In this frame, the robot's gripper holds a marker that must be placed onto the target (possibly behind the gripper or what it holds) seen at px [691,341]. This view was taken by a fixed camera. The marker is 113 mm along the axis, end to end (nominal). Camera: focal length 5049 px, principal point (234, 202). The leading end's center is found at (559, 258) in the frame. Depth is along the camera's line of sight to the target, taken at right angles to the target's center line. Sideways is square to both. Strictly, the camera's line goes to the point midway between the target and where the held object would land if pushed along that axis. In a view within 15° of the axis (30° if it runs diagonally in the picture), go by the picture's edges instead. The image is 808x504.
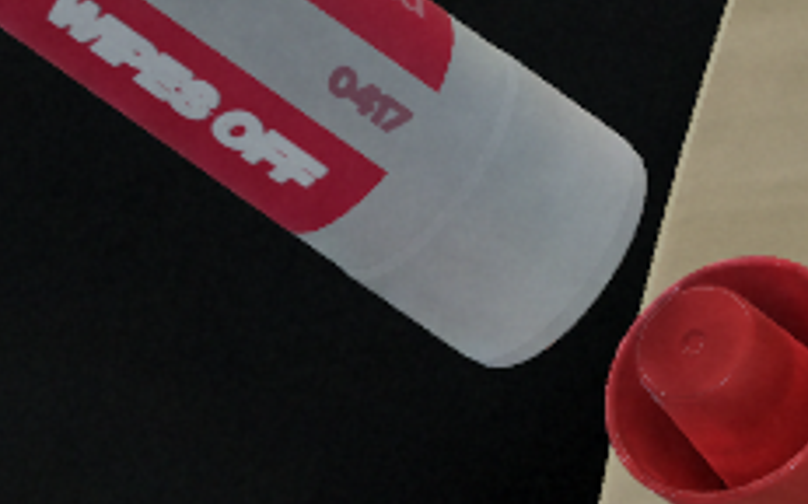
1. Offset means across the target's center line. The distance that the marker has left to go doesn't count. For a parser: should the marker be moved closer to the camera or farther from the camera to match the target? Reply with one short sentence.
It should be moved closer to the camera.
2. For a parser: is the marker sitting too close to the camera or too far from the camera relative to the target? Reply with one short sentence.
It is too far from the camera.
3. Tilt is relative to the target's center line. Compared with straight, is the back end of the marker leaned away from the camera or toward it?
Away from the camera
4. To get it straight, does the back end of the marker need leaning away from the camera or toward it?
Toward the camera
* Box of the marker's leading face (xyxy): [471, 145, 650, 372]
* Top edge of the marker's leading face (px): (640, 150)
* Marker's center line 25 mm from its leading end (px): (277, 58)
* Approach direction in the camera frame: [0.52, 0.45, 0.73]
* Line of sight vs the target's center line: 39°
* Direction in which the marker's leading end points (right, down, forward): [0.77, 0.53, 0.36]
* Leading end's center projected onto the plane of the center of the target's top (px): (602, 297)
